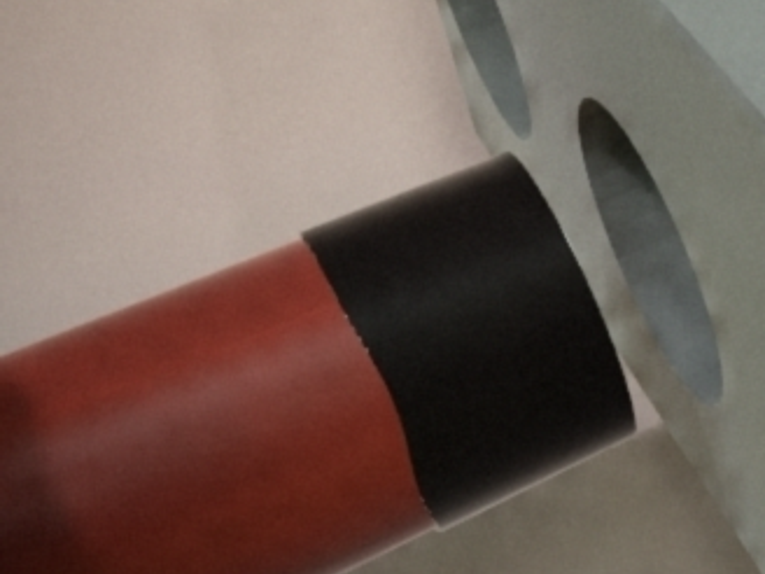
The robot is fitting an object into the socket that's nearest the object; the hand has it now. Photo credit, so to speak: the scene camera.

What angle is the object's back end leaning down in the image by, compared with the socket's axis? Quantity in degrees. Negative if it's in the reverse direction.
+1
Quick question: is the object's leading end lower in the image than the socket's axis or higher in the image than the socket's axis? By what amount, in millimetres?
Lower, 0.8 mm
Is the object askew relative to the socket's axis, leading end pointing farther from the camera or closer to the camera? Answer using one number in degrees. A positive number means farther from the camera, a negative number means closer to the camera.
-1
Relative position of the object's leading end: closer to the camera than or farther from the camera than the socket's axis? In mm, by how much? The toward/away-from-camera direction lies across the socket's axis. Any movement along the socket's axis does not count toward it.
Farther, 1.6 mm
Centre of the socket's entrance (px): [647, 253]
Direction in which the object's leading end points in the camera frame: [0.89, -0.40, 0.23]
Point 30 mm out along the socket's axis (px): [396, 360]
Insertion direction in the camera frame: [0.89, -0.39, 0.24]
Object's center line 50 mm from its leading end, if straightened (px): [132, 480]
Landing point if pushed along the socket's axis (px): [647, 261]
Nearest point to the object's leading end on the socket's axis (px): [569, 287]
